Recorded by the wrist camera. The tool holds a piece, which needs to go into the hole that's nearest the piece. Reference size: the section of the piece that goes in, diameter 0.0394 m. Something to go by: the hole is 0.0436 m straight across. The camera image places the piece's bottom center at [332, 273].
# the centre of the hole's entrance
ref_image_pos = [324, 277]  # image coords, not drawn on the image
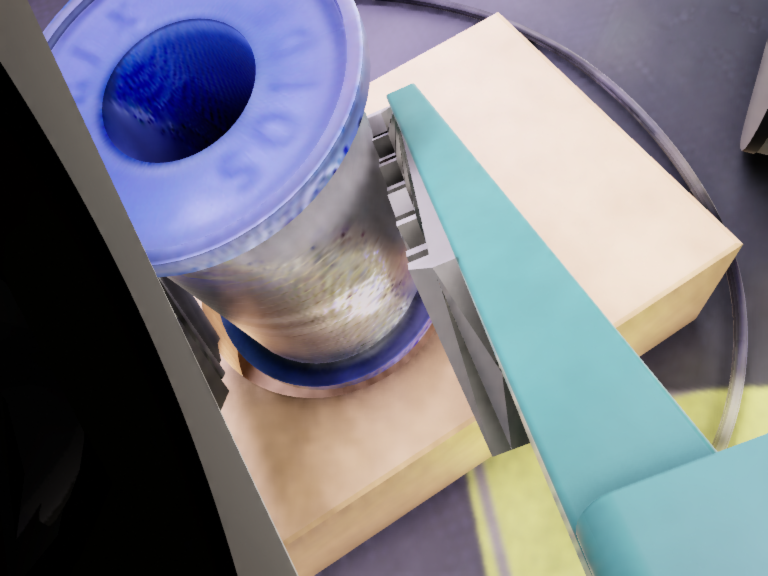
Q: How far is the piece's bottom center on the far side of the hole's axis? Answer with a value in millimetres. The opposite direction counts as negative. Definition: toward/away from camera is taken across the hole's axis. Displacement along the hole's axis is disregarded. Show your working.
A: Bottom at [332, 273], hole at [324, 277]
Gap along the axis ≈ 4.4 mm
Pushed straight in, it lands at [336, 285]
Its miss has a component of 11.6 px closer to the camera
Scale that way ≈ 5.07 px/mm
Offset = 11.6 / 5.07 = 2.3 mm
Answer: -2.3
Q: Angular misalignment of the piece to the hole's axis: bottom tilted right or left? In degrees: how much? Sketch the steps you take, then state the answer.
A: Bottom at [332, 273]
50 mm back along its center line: [185, 97]
If it were straight, that would be at [255, 50]
The difference has a component of 81.3 px left
At about 9.49 px/mm, that's 81.3 / 9.49 = 8.6 mm
Its top leans asin(8.6 / 50) = 10° that way, so its bottom points right
Answer: 10° right
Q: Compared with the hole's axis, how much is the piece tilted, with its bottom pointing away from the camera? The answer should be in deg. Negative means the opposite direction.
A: 3
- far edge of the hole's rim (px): [291, 181]
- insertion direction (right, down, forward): [0.10, 0.46, 0.88]
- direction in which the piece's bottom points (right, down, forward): [0.25, 0.35, 0.90]
